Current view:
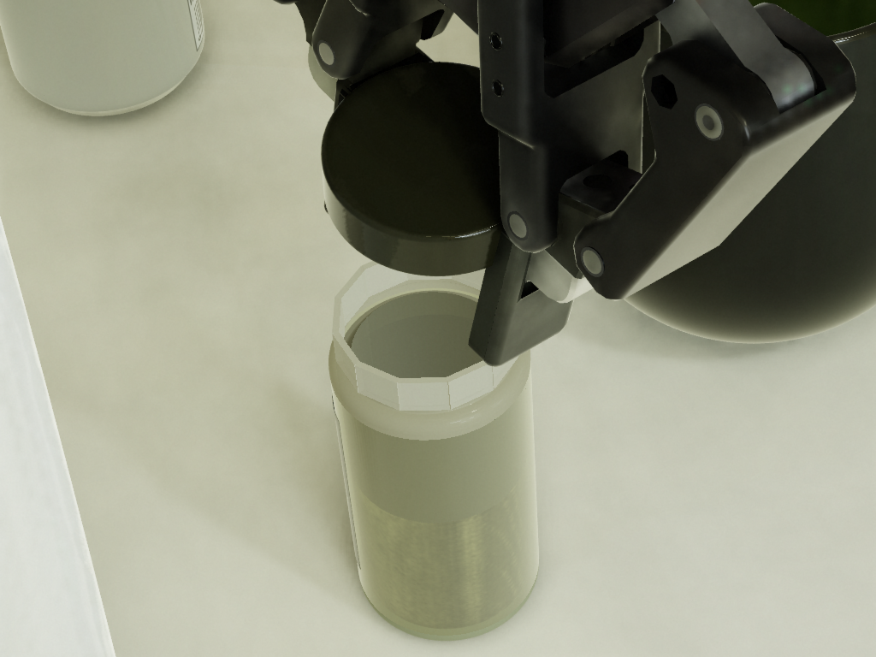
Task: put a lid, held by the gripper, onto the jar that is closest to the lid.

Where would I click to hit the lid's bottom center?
(438, 185)
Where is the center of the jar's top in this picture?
(424, 313)
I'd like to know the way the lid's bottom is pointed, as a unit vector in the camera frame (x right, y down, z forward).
[0.01, 0.58, 0.81]
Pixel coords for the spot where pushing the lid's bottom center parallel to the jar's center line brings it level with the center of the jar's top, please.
(447, 299)
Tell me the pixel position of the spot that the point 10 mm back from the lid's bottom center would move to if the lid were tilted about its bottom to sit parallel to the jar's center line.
(435, 148)
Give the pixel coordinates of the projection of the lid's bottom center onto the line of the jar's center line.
(414, 199)
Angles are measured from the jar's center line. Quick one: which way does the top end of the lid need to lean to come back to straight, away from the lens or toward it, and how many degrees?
Away from the lens, 7°
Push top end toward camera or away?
away
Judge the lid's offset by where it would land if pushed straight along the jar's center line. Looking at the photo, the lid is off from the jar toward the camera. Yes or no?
No
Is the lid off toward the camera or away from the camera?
away from the camera
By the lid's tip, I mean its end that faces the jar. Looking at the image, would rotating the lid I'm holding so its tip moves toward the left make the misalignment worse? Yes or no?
Yes
